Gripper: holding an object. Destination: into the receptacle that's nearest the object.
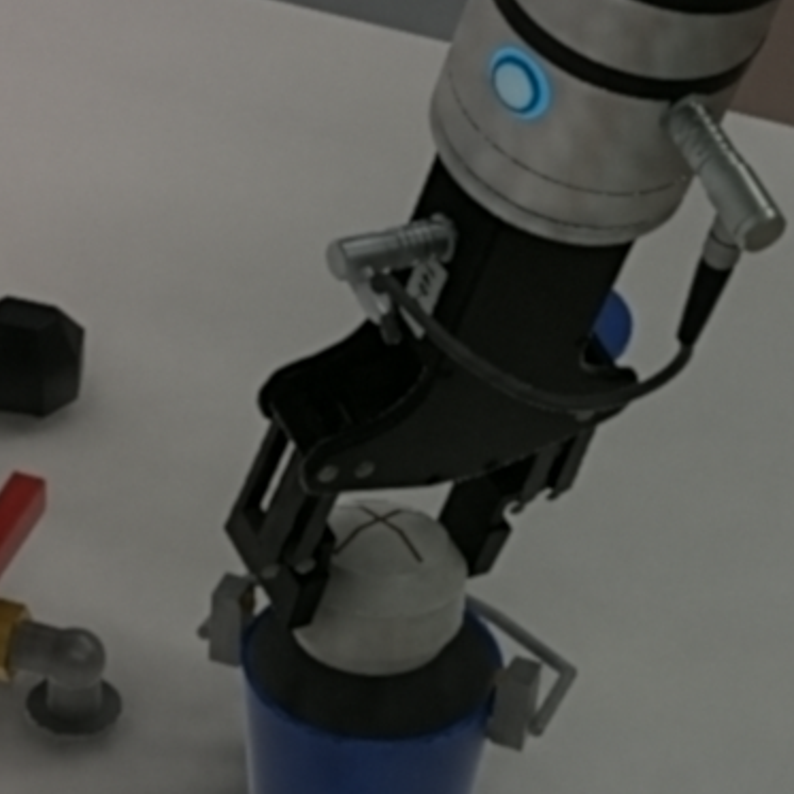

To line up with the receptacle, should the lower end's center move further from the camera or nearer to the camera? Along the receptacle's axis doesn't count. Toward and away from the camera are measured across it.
nearer
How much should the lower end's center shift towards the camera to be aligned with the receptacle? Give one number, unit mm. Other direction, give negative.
2.2
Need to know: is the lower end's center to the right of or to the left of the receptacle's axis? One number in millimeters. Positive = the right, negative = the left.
-1.6
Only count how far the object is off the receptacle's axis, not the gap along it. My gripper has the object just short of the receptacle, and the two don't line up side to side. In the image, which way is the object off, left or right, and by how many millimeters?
Left, 1.6 mm
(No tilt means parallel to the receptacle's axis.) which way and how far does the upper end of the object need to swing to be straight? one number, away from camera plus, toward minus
-5°
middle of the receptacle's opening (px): (373, 658)
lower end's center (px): (368, 634)
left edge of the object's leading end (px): (293, 626)
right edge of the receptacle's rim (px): (497, 669)
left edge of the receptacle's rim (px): (248, 646)
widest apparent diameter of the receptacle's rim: 250 px
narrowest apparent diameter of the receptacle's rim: 160 px
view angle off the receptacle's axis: 50 deg
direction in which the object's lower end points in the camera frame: [-0.10, 0.82, 0.57]
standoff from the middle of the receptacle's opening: 5.8 mm
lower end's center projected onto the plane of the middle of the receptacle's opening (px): (367, 651)
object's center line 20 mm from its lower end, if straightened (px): (374, 571)
